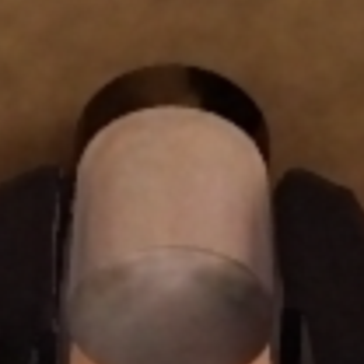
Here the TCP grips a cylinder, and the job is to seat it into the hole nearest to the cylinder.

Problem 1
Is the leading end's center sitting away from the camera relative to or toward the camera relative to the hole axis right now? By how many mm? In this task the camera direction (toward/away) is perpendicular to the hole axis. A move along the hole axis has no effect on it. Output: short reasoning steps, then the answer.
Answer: Leading end at (171, 176), hole at (171, 149)
Gap along the axis ≈ 4.3 mm
Pushed straight in, it lands at (172, 161)
Its miss has a component of 11.8 px away from the camera
Scale that way ≈ 5.3 px/mm
Offset = 11.8 / 5.3 = 2.2 mm
So: 2.2 mm away

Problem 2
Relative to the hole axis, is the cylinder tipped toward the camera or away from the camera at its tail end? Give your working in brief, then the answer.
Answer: If it were straight, the cylinder would be seen about 35° from end-on
It's seen about 42° from end-on
Its tail end leans 42 - 35 = 7° away from the camera, so its leading end points toward the camera
So: Away

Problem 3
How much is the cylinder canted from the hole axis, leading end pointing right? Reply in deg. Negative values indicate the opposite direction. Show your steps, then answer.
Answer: Leading end at (171, 176)
20 mm back along its center line: (171, 270)
If it were straight, that would be at (168, 257)
The difference has a component of 2.9 px right
At about 7.06 px/mm, that's 2.9 / 7.06 = 0.4 mm
Its tail end leans asin(0.4 / 20) = 1° that way, so its leading end points left
So: -1

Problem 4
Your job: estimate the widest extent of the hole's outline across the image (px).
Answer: 197

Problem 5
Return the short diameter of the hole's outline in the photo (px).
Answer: 163

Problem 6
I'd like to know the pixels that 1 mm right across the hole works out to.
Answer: 6.4

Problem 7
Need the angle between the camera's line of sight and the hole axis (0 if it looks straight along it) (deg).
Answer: 34

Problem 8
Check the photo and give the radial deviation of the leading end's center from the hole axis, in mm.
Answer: 2.2
